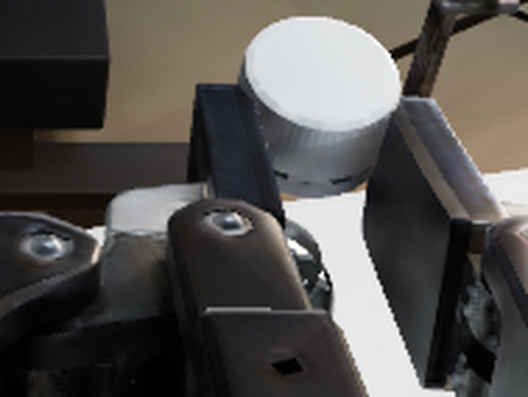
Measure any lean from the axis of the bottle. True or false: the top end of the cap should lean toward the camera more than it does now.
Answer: False
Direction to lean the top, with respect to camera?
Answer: Away from the camera.
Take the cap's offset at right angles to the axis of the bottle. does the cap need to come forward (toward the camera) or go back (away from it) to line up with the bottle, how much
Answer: back, 2.4 mm
